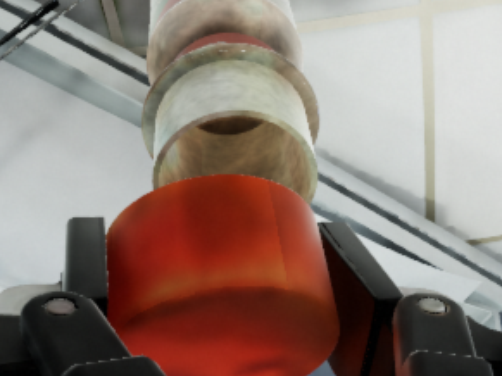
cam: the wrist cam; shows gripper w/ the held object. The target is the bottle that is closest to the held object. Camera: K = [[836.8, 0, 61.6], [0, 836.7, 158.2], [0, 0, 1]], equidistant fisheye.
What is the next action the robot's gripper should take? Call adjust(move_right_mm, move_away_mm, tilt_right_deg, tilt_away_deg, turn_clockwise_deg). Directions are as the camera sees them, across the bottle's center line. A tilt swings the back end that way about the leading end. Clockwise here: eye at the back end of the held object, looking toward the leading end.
adjust(5.9, 4.6, -5, -13, 0)
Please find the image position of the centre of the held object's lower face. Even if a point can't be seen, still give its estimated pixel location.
(210, 245)
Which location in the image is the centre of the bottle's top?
(235, 181)
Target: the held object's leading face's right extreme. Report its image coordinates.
(317, 232)
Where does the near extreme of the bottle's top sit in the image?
(231, 109)
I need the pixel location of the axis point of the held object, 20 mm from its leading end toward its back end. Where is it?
(221, 331)
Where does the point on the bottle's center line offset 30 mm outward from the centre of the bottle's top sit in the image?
(241, 270)
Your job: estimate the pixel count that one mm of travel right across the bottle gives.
4.4
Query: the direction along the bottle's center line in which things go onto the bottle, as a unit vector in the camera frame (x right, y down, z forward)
[0.12, -0.56, 0.82]
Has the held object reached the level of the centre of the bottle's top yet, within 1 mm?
no
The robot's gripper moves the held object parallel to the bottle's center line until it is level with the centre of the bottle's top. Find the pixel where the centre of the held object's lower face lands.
(208, 166)
